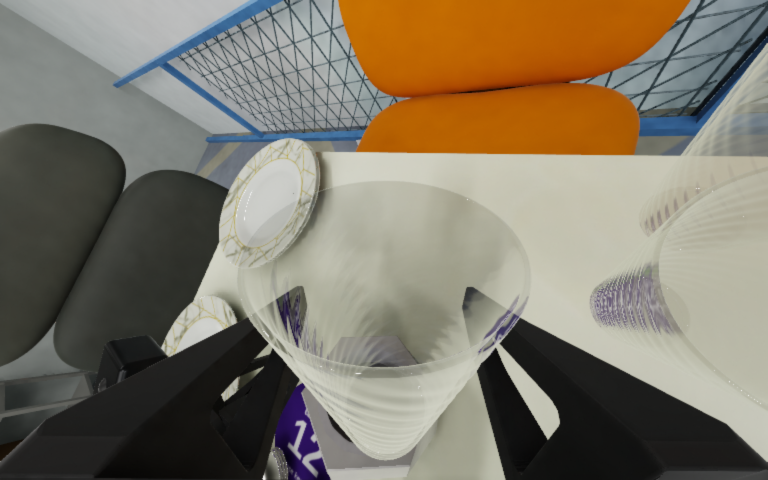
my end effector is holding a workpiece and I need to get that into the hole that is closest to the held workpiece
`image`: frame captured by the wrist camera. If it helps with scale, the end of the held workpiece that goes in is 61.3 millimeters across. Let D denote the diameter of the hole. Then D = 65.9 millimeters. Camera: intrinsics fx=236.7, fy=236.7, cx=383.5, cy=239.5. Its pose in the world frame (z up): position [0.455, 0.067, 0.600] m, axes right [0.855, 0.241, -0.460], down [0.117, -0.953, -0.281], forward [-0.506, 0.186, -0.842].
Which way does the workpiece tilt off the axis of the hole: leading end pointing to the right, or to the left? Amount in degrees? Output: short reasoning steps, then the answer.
Leading end at (385, 405)
50 mm back along its center line: (385, 373)
If it were straight, that would be at (387, 372)
The difference has a component of 2.2 px to the left
At about 1.74 px/mm, that's 2.2 / 1.74 = 1.3 mm
Its tail end leans asin(1.3 / 50) = 1° that way, so its leading end points to the right
So: right, 1 degree
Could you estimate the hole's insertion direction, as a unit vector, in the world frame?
[-0.22, -0.66, -0.72]
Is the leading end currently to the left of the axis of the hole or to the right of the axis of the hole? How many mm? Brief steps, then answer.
Leading end at (385, 405), hole at (369, 389)
Gap along the axis ≈ 7.3 mm
Pushed straight in, it lands at (385, 409)
Its miss has a component of 16.3 px to the right
Scale that way ≈ 1.35 px/mm
Offset = 16.3 / 1.35 = 12.1 mm
So: right, 12.1 mm
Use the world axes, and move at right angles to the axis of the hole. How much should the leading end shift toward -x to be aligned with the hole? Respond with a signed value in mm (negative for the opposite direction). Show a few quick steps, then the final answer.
Move to the right ≈ -12.1 mm, along [0.84, 0.25, -0.49]
Move away from the viewer ≈ 13.3 mm, along [-0.50, 0.71, -0.49]
x: -12.1 × 0.84 + 13.3 × -0.5 = -16.8 mm
So: 16.8
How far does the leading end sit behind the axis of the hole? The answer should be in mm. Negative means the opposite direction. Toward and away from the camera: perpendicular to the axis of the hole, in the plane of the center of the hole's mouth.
-13.3
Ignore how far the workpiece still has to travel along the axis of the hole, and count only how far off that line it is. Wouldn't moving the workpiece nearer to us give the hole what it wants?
No
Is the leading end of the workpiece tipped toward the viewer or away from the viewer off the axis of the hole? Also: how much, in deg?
away, 1 degree
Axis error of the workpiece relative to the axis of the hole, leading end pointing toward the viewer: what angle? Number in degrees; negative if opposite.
-1
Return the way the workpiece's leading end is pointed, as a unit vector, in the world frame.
[-0.21, -0.64, -0.74]
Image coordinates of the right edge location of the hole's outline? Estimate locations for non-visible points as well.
(412, 388)
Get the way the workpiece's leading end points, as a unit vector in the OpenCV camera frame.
[0.01, 0.79, 0.61]
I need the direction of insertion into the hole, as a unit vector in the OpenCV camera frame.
[-0.02, 0.80, 0.60]
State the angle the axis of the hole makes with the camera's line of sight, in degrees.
21 degrees
